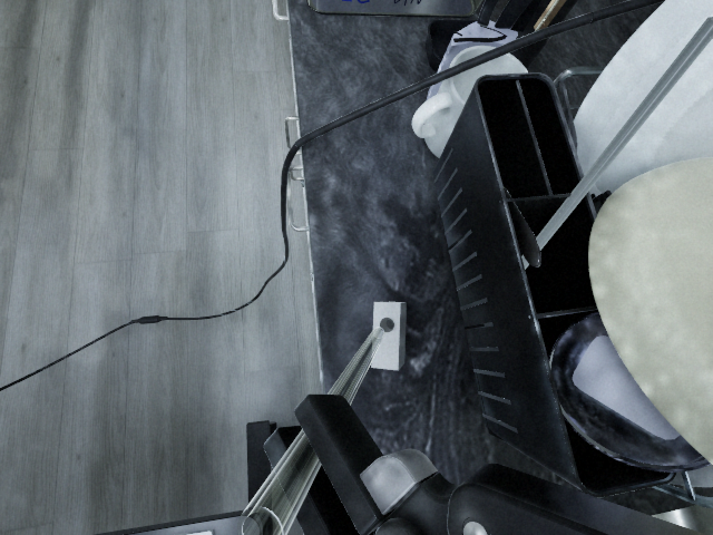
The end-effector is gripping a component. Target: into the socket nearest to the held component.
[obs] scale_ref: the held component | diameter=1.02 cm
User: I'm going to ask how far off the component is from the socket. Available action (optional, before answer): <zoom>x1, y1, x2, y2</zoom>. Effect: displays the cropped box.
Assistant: <zoom>310, 270, 430, 390</zoom>
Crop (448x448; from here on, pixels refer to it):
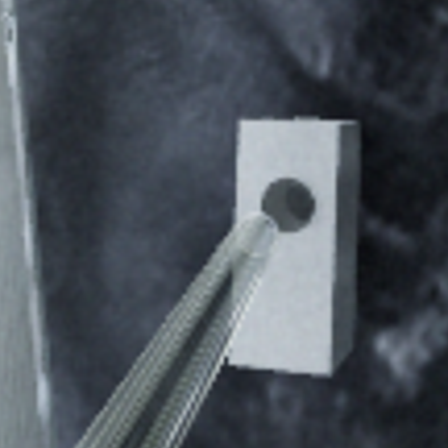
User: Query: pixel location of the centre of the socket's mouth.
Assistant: (287, 205)
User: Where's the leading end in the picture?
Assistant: (257, 234)
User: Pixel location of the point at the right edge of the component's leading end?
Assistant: (280, 234)
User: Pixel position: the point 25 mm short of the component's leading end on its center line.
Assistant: (242, 258)
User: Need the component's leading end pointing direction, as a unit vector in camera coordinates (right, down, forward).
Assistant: [0.18, 0.00, 0.98]
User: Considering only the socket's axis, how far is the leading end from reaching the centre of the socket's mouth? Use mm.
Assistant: Can't tell exactly from nearly end-on: probably 0 to 23 mm. A look from the side would settle it.
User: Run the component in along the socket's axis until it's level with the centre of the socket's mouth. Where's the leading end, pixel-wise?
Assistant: (267, 229)
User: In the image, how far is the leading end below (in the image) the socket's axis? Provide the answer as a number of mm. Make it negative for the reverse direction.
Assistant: 5.6
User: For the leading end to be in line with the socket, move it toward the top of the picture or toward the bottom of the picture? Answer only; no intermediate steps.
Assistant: up
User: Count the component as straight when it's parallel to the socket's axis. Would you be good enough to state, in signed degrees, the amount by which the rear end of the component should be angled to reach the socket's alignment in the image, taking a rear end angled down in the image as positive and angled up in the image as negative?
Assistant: -5°
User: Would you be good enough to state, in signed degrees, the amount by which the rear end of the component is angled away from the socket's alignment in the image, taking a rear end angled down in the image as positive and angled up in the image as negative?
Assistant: +5°
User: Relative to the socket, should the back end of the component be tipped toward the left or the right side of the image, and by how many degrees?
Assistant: Toward the left side, 6 degrees
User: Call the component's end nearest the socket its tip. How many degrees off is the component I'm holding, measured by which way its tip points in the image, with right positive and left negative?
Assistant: -6°
